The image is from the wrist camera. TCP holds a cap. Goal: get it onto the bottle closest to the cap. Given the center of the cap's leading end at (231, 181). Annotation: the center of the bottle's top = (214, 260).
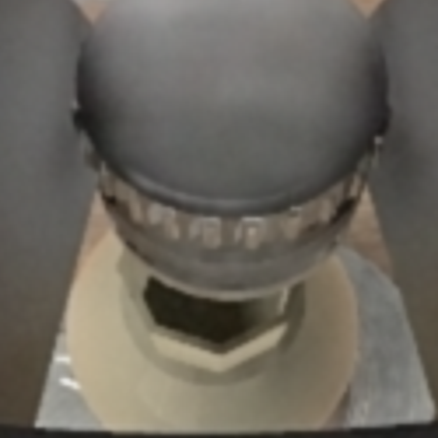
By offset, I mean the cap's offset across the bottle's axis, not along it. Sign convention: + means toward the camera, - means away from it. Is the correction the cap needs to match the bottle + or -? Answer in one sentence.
The correction is +.
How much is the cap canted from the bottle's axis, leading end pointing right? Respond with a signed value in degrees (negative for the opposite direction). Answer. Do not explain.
0
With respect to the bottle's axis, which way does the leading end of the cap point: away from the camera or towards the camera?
Towards
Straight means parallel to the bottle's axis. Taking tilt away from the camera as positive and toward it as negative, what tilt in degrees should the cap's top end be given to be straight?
-5°
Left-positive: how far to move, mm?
2 mm
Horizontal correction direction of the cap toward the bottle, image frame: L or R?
L
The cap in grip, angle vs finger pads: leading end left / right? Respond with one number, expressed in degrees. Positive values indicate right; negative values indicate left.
0
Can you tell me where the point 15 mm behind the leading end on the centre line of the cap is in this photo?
(231, 129)
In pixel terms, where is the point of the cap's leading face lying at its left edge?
(106, 181)
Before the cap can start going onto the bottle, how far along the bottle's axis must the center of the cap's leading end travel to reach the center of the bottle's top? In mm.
Hard to tell from nearly end-on: about 9 to 22 mm. A look from the side would help.
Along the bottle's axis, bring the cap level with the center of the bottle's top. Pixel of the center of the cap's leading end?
(230, 213)
